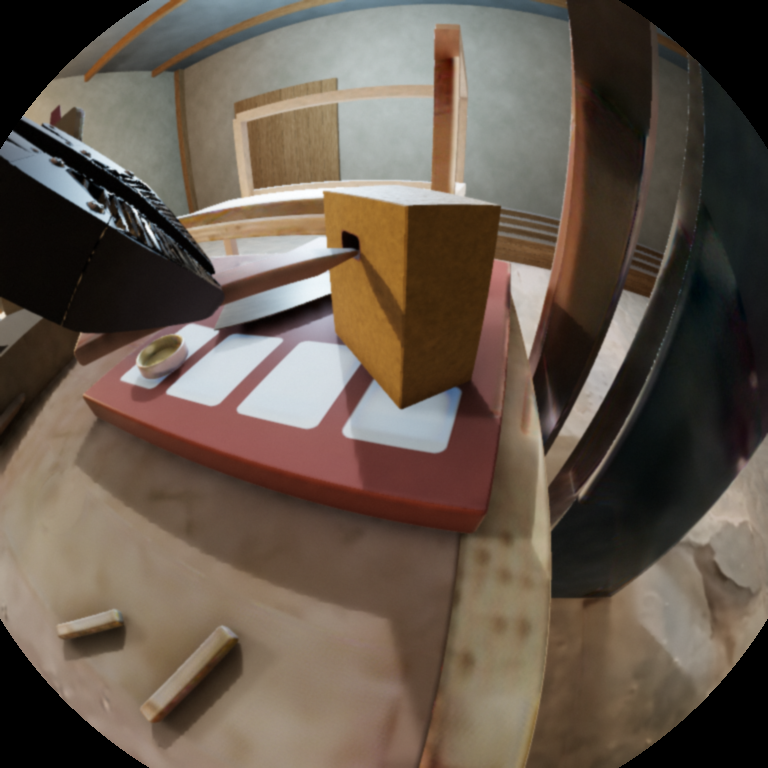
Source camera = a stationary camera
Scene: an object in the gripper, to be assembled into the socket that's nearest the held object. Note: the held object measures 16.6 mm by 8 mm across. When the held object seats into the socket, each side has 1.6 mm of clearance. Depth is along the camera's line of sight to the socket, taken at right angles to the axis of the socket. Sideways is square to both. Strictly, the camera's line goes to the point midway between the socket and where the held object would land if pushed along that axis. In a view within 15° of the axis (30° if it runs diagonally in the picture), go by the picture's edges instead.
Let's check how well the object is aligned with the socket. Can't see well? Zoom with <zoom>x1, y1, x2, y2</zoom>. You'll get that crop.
<zoom>210, 130, 420, 340</zoom>
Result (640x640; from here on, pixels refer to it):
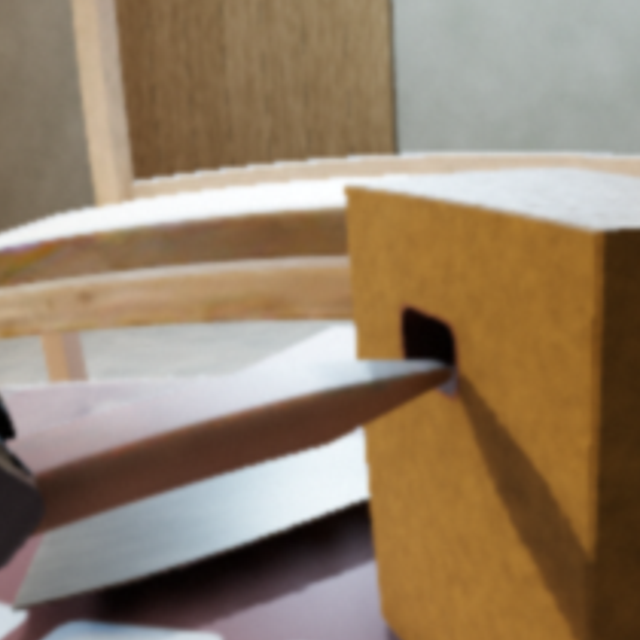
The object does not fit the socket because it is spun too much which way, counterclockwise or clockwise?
clockwise
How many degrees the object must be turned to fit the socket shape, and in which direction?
5.5° counterclockwise
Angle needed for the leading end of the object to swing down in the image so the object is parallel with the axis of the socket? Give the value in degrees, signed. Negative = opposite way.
1.3
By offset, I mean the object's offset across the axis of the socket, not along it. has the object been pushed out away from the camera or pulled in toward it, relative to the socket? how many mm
pulled in toward the camera, 8 mm
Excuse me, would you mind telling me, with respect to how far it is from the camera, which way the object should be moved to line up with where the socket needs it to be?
Farther from the camera
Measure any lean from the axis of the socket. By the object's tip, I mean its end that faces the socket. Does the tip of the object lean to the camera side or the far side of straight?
It leans to the far side, by 4.8°.
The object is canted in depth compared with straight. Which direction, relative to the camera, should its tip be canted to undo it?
Toward the camera
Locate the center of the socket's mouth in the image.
(427, 349)
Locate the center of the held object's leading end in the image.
(449, 369)
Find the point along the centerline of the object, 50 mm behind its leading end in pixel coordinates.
(101, 459)
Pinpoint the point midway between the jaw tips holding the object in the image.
(13, 496)
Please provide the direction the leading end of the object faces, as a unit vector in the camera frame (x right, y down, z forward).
[0.83, -0.37, 0.42]
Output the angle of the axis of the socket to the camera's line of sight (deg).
67.8°
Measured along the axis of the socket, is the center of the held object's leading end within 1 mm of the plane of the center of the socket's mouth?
Yes
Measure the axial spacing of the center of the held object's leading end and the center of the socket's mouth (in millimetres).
1 mm
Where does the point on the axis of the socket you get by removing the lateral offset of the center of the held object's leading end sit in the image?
(424, 350)
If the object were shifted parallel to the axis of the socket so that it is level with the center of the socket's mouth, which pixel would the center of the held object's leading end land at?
(453, 369)
